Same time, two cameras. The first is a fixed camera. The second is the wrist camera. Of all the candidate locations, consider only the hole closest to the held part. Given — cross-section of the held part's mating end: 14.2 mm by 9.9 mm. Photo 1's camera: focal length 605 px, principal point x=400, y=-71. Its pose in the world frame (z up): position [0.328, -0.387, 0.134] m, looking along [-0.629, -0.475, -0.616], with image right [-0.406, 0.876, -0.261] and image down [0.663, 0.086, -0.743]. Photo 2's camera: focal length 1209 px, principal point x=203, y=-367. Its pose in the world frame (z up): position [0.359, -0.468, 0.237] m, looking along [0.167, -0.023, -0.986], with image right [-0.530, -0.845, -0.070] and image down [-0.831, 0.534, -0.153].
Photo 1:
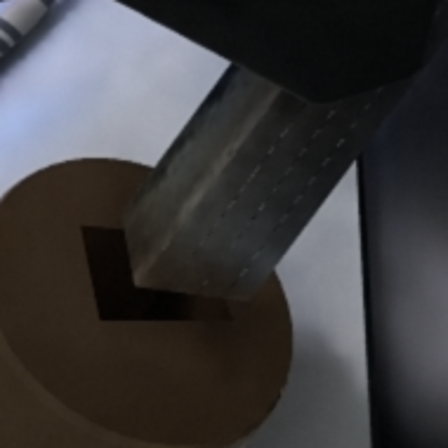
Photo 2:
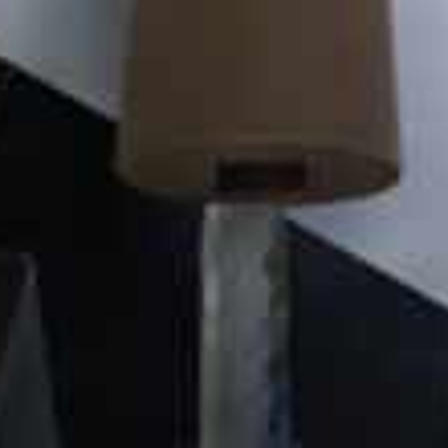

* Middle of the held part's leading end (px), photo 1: x=184, y=259
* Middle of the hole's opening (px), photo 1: x=157, y=273
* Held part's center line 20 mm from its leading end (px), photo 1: x=292, y=113
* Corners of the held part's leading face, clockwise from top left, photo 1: x=119, y=214, x=225, y=234, x=248, y=303, x=131, y=291
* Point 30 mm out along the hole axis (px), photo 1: x=314, y=59
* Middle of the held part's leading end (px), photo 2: x=242, y=212
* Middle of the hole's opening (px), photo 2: x=259, y=177
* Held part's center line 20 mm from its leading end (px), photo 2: x=242, y=397
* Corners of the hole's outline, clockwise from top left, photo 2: x=209, y=161, x=306, y=162, x=305, y=191, x=216, y=190
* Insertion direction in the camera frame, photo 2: [0.02, -0.80, 0.59]
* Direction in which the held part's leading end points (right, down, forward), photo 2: [0.02, -0.81, 0.58]
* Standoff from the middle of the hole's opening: 4.3 mm
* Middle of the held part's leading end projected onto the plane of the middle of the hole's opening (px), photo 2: x=242, y=176
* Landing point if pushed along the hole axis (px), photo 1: x=161, y=290
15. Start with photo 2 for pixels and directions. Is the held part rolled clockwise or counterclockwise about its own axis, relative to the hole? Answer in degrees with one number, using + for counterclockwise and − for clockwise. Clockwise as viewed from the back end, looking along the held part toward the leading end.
-4
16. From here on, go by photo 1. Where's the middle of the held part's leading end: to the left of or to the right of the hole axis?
Right
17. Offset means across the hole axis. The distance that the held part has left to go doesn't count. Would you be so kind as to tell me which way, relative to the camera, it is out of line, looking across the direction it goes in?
Toward the camera
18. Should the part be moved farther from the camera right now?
Yes
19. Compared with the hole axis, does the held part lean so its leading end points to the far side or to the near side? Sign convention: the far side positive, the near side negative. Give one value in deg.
-1
